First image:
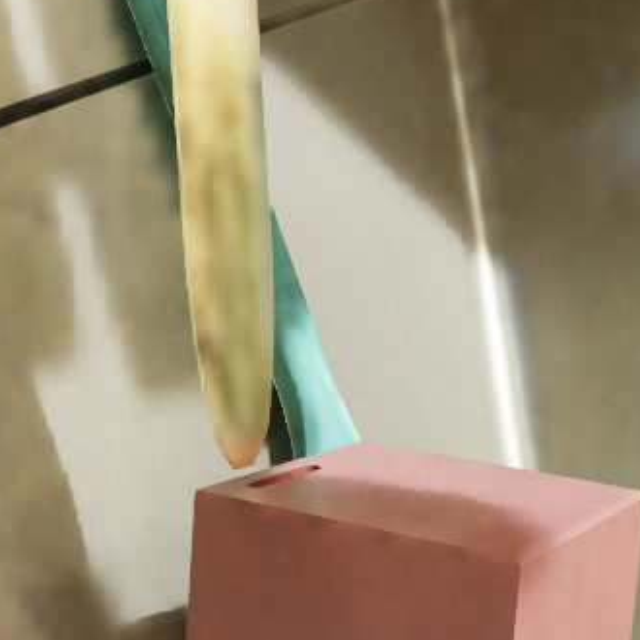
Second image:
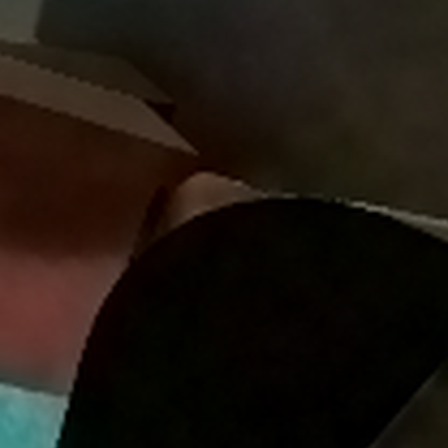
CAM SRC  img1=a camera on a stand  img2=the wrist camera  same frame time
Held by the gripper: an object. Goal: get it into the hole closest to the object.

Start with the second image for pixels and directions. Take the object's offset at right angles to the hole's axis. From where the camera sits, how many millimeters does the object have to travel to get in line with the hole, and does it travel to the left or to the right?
5 mm, to the left
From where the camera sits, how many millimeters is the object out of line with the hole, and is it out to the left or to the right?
5 mm, to the right
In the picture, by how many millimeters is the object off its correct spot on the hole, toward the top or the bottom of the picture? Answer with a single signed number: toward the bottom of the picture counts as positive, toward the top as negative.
-6 mm
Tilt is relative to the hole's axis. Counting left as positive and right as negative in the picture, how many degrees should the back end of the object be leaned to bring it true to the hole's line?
7°
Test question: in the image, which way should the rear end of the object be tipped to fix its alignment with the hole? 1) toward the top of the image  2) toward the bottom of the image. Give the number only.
1
